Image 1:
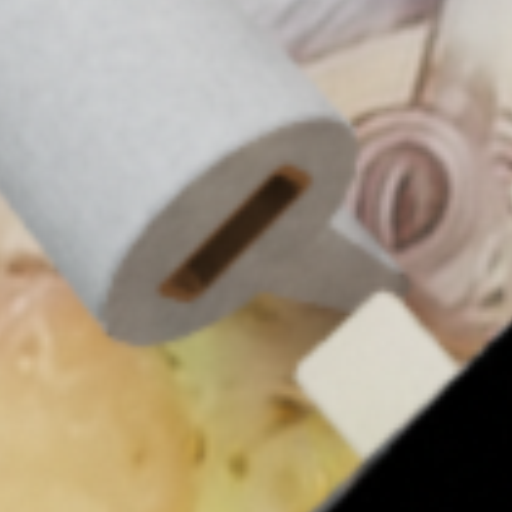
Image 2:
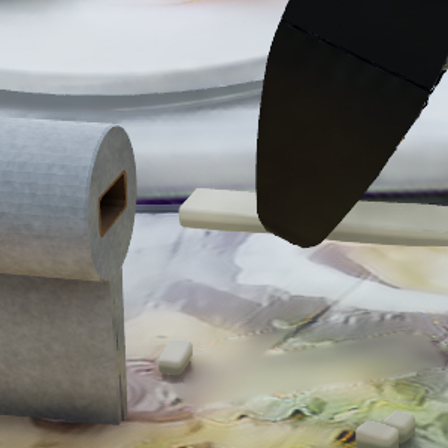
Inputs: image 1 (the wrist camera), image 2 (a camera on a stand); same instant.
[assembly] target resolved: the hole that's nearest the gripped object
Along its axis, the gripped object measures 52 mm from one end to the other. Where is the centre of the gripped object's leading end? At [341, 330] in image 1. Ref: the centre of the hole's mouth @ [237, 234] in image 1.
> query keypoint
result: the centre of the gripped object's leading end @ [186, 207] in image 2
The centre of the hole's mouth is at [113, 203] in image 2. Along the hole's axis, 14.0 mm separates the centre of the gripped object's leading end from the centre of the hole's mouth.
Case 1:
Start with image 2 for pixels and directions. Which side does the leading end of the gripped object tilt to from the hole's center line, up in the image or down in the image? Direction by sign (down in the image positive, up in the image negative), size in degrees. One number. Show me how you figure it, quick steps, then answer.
Leading end at [186, 207]
30 mm back along its center line: [343, 219]
If it were straight, that would be at [343, 218]
The difference has a component of 1.3 px down in the image
At about 5.47 px/mm, that's 1.3 / 5.47 = 0.2 mm
Its rear end leans asin(0.2 / 30) = 0° that way
Final answer: 0
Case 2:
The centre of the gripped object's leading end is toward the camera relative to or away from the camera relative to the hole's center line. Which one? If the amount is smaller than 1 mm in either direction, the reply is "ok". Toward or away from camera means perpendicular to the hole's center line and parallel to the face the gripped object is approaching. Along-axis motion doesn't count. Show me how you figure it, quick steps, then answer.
Image 2: leading end at [186, 207], hole at [113, 203]
Image 1: leading end at [341, 330], hole at [237, 234]
Let g be the gap along the axis, d the offset away from image 2's camera, and s the offset downward in image 2
s ≈ -0.3 mm
In image 2 it looks 13.8 mm out along the axis: 0.95 g + 0.31 d = 13.8
In image 1 it looks 1.6 mm across the axis (right is positive): 0.98 d - 0.2 s = 1.6
Solving: g = 14.0 mm, d = 1.6 mm
Final answer: Away
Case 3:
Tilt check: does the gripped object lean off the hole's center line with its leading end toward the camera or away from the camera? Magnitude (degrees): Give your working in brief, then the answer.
If it were straight, the gripped object would be seen about 74° from end-on
It's seen about 73° from end-on
Its rear end leans 74 - 73 = 1° toward the camera, so its leading end points away from the camera
Final answer: 1° away
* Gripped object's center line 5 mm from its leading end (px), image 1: [374, 371]
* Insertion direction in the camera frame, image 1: [-0.63, -0.63, 0.45]
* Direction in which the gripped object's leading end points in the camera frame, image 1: [-0.63, -0.64, 0.44]
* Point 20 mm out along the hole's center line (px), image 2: [215, 210]
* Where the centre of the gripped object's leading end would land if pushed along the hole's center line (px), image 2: [115, 202]
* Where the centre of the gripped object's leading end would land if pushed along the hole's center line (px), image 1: [250, 223]
